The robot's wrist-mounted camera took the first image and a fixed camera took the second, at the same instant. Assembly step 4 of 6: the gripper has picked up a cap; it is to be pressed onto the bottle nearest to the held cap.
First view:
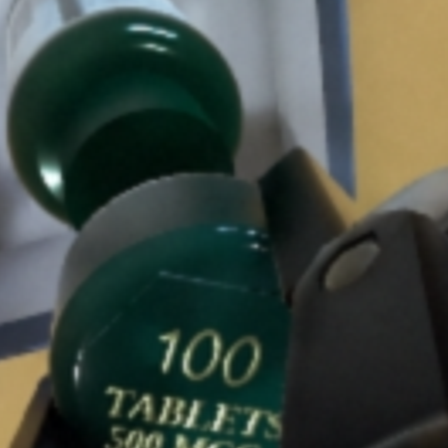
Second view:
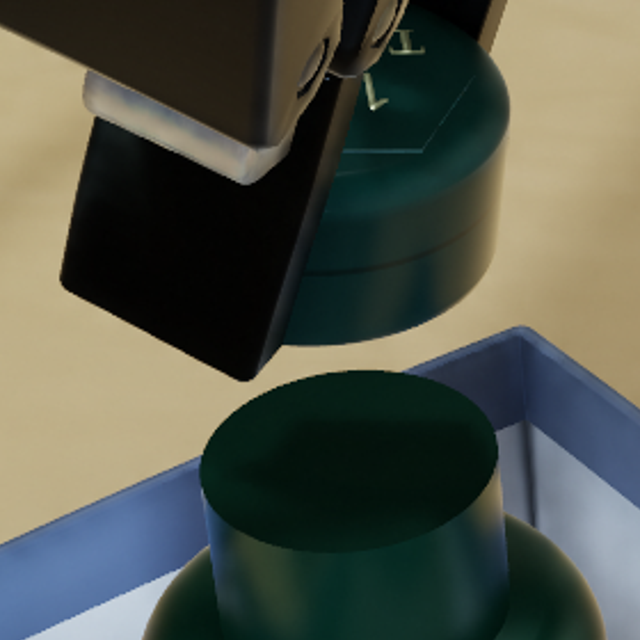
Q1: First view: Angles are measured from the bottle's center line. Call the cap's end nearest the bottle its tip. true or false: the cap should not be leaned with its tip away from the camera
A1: true
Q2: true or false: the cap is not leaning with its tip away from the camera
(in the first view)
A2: false
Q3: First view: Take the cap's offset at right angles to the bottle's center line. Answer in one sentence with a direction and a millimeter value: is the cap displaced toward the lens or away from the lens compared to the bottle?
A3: It is displaced 4 mm away from the lens.
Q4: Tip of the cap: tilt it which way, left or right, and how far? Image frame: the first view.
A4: 5° to the left
